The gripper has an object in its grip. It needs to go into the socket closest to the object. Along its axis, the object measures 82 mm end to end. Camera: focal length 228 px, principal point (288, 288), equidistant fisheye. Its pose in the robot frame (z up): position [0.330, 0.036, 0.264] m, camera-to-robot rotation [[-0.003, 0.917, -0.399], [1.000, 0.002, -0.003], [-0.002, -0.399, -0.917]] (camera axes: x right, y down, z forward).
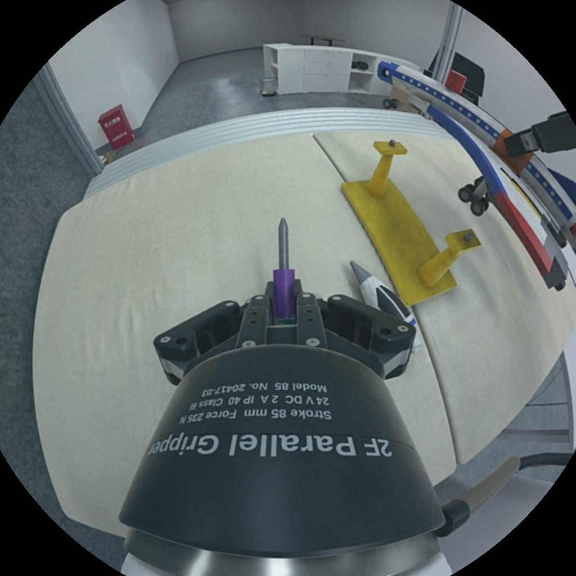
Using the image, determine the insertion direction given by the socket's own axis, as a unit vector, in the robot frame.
[0.87, 0.00, -0.50]
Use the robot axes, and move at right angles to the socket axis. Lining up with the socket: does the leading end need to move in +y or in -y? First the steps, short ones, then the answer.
Move right ≈ 3.8 mm, along [0.00, 1.00, 0.00]
Move away from the camera ≈ -0.1 mm, along [-0.50, -0.01, -0.87]
y: 3.8 × 1.0 + -0.1 × -0.01 = 3.8 mm
Final answer: +y
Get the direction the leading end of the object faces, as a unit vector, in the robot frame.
[0.94, 0.02, -0.34]
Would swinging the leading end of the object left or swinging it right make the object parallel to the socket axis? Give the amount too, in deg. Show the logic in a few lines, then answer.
Leading end at (284, 317)
50 mm back along its center line: (283, 255)
If it were straight, that would be at (284, 254)
The difference has a component of 1.3 px left
At about 1.27 px/mm, that's 1.3 / 1.27 = 1.0 mm
Its tail end leans asin(1.0 / 50) = 1° that way, so its leading end points right
Final answer: left, 1 degree
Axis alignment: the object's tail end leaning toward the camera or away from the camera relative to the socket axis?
away
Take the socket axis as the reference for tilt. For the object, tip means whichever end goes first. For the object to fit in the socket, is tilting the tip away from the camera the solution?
Yes
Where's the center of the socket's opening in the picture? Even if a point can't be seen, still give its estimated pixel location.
(289, 321)
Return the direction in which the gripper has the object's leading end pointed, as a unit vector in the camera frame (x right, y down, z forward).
[0.02, 1.00, -0.06]
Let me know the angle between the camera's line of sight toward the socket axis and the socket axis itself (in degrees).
75 degrees
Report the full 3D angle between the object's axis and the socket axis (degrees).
10 degrees
